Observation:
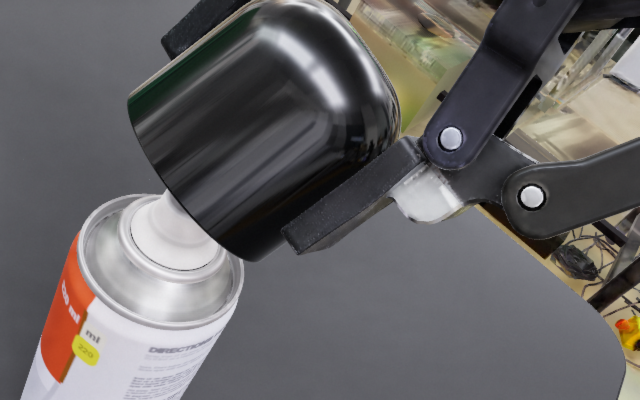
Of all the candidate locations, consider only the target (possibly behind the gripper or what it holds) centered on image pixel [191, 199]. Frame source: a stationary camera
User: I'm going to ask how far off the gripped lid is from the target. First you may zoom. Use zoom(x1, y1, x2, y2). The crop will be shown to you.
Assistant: zoom(40, 0, 420, 380)
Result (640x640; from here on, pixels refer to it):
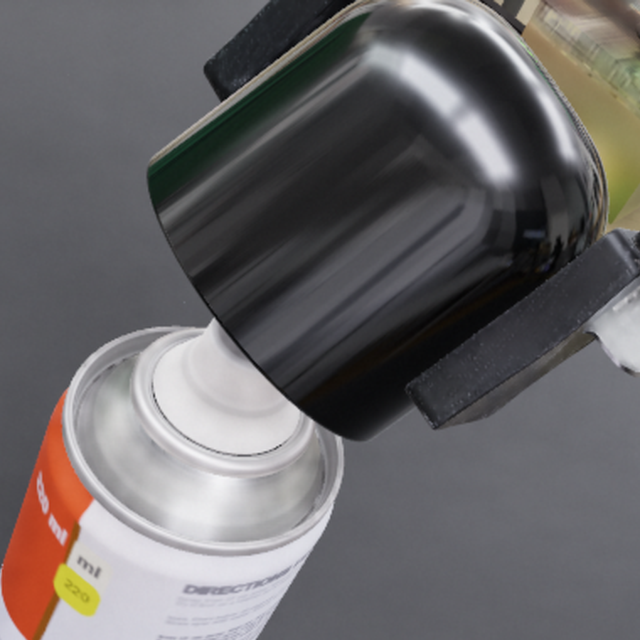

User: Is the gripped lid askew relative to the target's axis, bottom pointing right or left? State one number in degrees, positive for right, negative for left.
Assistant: -27

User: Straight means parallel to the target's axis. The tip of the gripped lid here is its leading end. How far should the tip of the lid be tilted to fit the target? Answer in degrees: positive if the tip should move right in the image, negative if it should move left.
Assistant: +27°

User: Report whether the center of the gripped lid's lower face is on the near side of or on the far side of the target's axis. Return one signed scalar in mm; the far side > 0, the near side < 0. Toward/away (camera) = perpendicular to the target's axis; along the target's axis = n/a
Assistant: -7.4

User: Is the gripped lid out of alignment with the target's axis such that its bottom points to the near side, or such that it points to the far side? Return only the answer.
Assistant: Near side

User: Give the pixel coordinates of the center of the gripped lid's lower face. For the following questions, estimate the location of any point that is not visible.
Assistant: (270,296)

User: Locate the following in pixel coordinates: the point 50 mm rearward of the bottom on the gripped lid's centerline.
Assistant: (541,95)

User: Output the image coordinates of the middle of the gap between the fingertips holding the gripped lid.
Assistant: (328,261)

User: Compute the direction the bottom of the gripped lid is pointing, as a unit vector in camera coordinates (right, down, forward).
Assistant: [-0.81, 0.57, 0.16]

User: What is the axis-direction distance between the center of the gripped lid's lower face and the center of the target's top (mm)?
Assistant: 15.1 mm

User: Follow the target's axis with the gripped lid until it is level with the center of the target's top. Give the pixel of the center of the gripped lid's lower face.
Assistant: (239,363)

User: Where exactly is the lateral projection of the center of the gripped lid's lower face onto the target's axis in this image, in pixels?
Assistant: (286,271)
